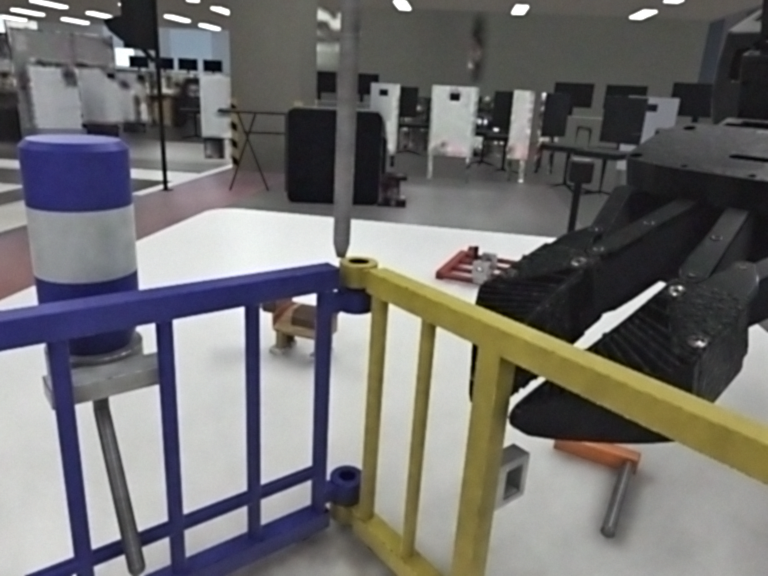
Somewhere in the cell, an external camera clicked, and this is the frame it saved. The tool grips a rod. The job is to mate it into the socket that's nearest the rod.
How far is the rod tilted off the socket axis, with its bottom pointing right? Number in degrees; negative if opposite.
0

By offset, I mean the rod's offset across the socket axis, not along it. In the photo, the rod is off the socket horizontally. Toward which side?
The left side

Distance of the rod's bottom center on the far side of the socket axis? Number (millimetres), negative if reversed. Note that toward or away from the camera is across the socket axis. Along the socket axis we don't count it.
-1.9

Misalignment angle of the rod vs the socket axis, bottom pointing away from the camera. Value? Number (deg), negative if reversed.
6

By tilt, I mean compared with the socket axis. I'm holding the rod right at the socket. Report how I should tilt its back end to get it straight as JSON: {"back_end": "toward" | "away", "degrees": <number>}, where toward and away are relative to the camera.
{"back_end": "away", "degrees": 6}

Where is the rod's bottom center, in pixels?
[341, 256]

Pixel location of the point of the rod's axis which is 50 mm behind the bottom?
[346, 109]

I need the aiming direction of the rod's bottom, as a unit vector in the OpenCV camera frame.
[-0.07, 0.90, 0.42]

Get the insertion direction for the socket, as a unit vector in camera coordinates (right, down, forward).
[-0.06, 0.95, 0.32]

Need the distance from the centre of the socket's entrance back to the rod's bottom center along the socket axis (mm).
1.9 mm

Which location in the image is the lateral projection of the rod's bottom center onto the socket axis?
[359, 256]

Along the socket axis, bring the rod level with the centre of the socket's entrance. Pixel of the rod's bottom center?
[340, 261]
